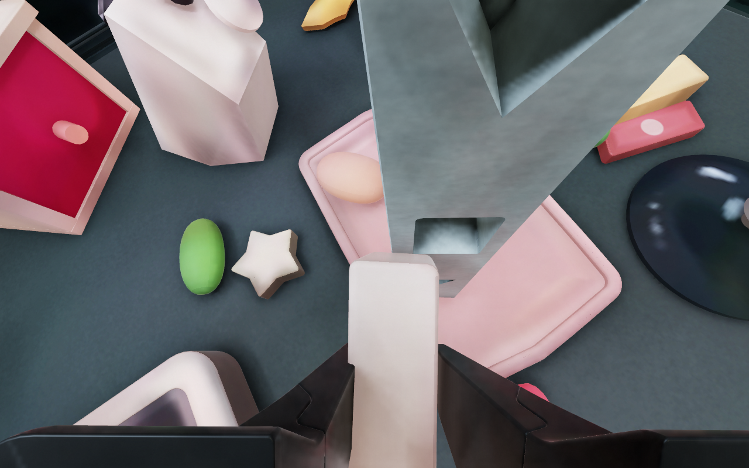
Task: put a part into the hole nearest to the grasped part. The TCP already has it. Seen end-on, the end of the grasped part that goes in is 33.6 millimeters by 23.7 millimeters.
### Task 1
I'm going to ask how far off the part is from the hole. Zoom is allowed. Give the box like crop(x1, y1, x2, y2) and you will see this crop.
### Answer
crop(70, 18, 520, 468)
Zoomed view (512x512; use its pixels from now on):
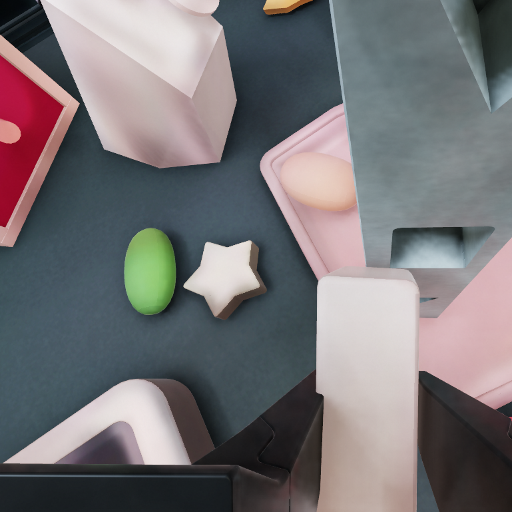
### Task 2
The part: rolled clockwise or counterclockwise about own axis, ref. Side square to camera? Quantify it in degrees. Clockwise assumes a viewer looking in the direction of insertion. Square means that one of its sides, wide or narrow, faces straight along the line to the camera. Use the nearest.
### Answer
Counterclockwise, 4°
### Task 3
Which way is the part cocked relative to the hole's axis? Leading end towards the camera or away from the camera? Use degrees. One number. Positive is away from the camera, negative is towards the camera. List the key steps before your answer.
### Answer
If it were straight, the part would be seen about 73° from end-on
It's seen about 95° from end-on
Its back end leans 95 - 73 = 22° away from the camera, so its leading end points towards the camera
Answer: -22
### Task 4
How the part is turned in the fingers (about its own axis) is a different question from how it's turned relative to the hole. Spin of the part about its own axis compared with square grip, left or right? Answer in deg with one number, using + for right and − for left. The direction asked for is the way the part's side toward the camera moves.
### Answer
-10
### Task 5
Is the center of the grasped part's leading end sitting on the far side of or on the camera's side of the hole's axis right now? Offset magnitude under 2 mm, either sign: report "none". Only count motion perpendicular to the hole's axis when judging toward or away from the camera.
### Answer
Camera's side
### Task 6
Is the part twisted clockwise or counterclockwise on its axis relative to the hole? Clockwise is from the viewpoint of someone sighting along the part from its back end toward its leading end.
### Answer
Counterclockwise
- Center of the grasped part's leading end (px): (371, 270)
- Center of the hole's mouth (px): (434, 250)
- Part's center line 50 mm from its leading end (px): (367, 453)
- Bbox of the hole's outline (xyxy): [389, 226, 497, 268]
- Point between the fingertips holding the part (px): (362, 388)
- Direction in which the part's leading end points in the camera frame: [0.02, -1.00, -0.02]
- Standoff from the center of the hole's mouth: 7.8 mm
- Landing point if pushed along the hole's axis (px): (371, 243)
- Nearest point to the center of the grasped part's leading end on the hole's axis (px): (435, 277)
